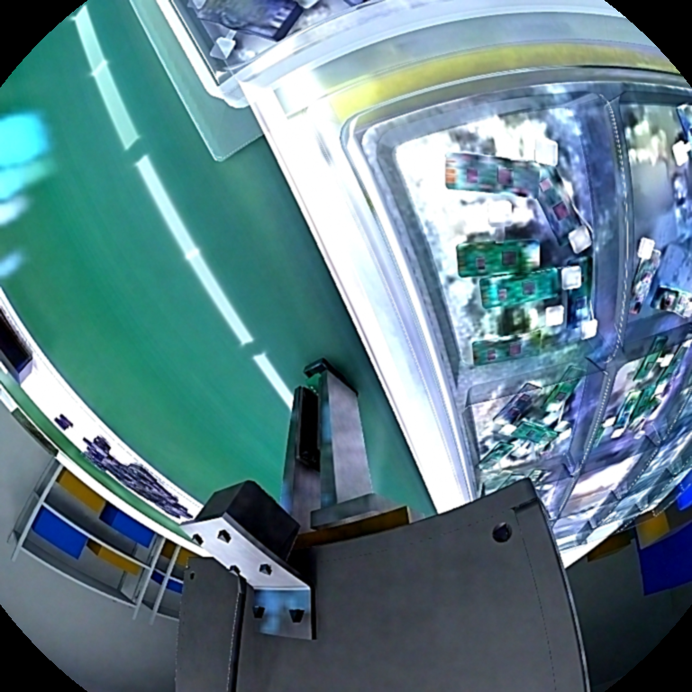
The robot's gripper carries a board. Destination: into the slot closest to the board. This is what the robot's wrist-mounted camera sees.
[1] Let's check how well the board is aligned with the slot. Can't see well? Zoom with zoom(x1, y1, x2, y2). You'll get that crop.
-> zoom(270, 330, 370, 430)
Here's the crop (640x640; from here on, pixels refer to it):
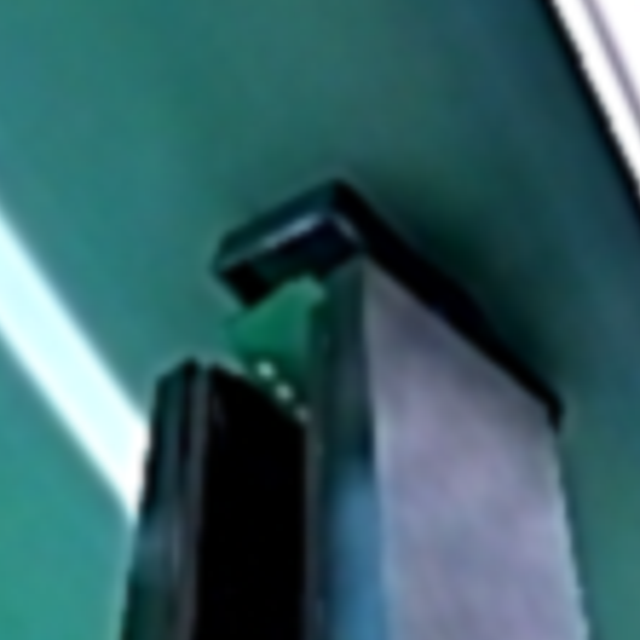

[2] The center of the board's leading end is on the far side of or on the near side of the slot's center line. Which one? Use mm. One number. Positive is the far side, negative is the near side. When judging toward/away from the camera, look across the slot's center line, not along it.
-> -0.3

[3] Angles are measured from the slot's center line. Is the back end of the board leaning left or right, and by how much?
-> Left, 5°

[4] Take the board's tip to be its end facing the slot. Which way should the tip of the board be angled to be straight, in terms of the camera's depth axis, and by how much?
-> Toward the camera, 16°

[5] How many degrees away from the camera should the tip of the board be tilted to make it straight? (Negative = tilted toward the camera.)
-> -16°

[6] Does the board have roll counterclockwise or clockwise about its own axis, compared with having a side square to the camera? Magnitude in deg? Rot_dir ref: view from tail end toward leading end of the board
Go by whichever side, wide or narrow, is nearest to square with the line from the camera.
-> Clockwise, 32°
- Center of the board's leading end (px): (369, 422)
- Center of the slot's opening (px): (387, 356)
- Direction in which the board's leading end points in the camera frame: [0.17, -0.38, 0.91]
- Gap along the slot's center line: 8.2 mm
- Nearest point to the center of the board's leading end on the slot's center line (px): (368, 424)
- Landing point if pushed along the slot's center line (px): (388, 354)
